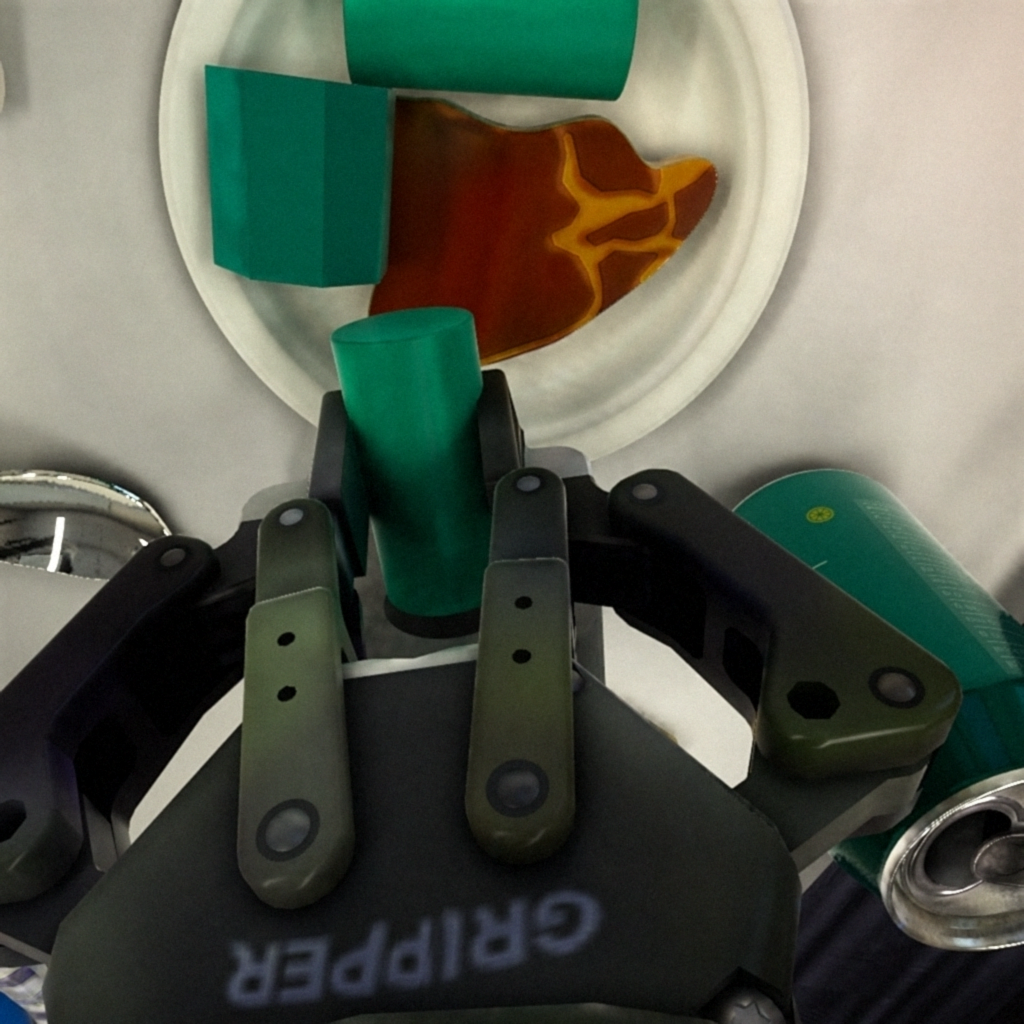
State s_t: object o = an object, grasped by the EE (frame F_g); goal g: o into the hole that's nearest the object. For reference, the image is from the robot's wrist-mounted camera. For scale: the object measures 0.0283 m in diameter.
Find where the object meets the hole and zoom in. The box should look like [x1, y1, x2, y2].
[190, 170, 700, 680]
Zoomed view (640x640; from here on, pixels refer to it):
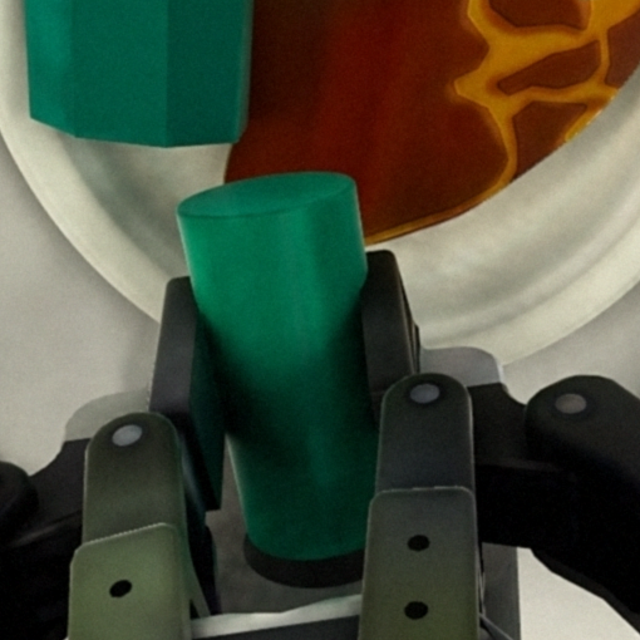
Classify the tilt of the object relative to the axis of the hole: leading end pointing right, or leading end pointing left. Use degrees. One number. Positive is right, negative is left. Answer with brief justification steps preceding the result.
Leading end at (324, 517)
50 mm back along its center line: (276, 251)
If it were straight, that would be at (283, 256)
The difference has a component of 6.6 px left
At about 6.31 px/mm, that's 6.6 / 6.31 = 1.0 mm
Its back end leans asin(1.0 / 50) = 1° that way, so its leading end points right
So: +1
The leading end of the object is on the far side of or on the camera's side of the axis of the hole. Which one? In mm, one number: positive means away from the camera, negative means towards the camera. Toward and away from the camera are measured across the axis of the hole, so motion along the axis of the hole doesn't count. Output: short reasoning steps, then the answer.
Leading end at (324, 517), hole at (328, 533)
Gap along the axis ≈ 3.5 mm
Pushed straight in, it lands at (327, 533)
Its miss has a component of 1.0 px away from the camera
Scale that way ≈ 3.1 px/mm
Offset = 1.0 / 3.1 = 0.3 mm
So: +0.3
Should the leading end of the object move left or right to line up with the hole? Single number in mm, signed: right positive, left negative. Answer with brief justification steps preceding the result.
Leading end at (324, 517), hole at (328, 533)
Gap along the axis ≈ 3.5 mm
Pushed straight in, it lands at (327, 533)
Its miss has a component of 1.4 px left
Scale that way ≈ 5.47 px/mm
Offset = 1.4 / 5.47 = 0.3 mm
So: +0.3
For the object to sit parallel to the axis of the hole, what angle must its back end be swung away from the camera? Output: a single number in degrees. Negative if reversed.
-4
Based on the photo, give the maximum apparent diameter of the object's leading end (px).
156 px
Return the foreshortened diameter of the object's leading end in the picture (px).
78 px
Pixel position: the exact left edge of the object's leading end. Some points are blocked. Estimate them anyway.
(247, 531)
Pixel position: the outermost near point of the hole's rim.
(337, 586)
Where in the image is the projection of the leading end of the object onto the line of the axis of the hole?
(326, 518)
